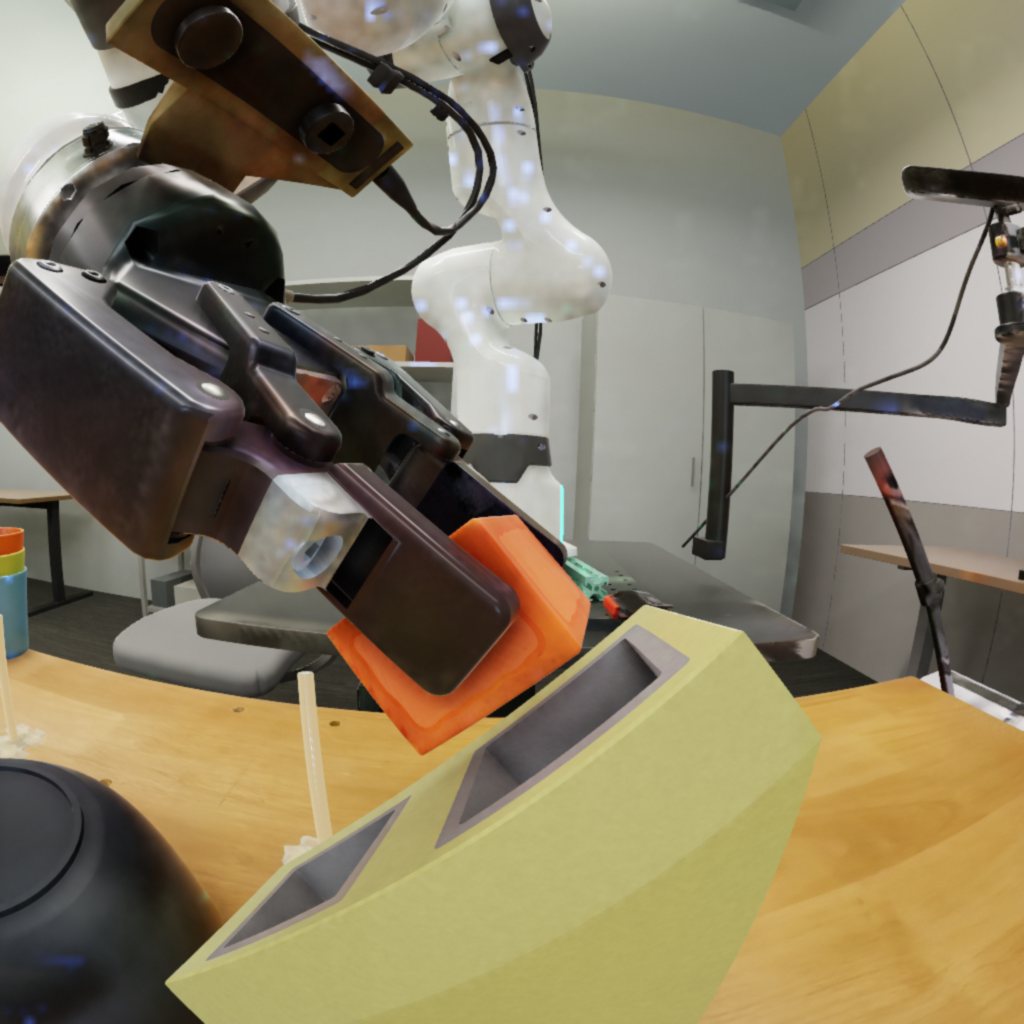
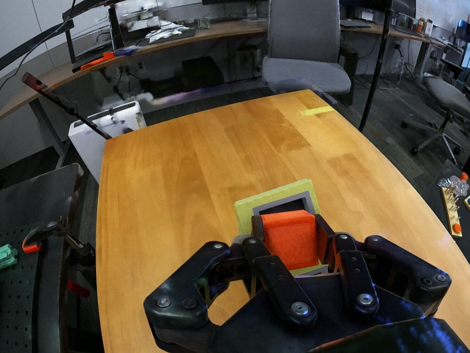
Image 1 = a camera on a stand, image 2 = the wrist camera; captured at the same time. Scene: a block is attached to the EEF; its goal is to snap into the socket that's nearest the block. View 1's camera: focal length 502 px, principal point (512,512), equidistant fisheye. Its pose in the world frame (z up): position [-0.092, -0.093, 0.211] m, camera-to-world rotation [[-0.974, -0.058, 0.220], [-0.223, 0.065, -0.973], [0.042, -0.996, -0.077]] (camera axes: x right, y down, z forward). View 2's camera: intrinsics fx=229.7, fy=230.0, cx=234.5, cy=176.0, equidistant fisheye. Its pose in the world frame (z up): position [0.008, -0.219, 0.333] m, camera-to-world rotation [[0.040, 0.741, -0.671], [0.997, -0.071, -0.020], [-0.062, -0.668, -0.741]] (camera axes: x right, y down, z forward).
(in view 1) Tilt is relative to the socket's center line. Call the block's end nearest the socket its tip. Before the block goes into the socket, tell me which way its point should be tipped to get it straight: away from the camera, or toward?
Toward

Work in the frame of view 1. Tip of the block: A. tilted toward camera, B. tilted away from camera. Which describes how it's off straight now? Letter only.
B

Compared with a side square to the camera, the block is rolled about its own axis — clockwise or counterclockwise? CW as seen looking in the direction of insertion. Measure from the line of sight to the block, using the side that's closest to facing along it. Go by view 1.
Clockwise

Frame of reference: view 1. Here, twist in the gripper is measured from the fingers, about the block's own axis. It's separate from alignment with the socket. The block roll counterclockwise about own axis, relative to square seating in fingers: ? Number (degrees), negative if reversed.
+8.0

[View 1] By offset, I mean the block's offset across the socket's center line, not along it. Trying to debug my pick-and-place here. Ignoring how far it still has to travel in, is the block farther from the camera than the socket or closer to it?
Farther

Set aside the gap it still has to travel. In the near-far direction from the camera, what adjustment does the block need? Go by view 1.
Move it nearer the camera.

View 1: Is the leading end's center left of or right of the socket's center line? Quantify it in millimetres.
Left, 0.4 mm

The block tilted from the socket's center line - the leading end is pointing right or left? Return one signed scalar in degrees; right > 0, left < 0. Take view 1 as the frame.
-1.2

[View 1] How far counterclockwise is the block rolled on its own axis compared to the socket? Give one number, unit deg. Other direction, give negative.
-10.8

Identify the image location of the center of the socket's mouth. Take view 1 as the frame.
(557,719)

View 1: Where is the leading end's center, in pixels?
(515,675)

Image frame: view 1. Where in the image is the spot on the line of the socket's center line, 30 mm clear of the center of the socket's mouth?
(457,601)

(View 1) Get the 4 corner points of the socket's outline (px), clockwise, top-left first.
(486,746), (624,637), (667,670), (457,826)

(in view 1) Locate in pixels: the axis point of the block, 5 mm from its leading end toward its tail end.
(500,656)

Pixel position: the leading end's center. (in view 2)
(283,235)

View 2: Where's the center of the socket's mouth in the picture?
(289,227)

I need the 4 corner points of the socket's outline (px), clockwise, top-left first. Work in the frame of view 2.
(258,211), (305,195), (317,241), (272,256)

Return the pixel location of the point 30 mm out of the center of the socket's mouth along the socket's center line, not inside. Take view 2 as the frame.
(296,237)

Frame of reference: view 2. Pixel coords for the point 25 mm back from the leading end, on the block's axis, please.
(290,243)

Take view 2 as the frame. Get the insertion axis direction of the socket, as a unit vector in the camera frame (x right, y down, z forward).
[0.06, -0.03, 1.00]

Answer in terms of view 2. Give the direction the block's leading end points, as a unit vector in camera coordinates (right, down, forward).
[0.03, 0.00, 1.00]

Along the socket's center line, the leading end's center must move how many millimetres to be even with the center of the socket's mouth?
11.1 mm

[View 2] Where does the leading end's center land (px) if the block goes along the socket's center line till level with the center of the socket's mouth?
(281,231)

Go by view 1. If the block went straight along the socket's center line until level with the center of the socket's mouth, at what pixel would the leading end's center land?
(550,714)
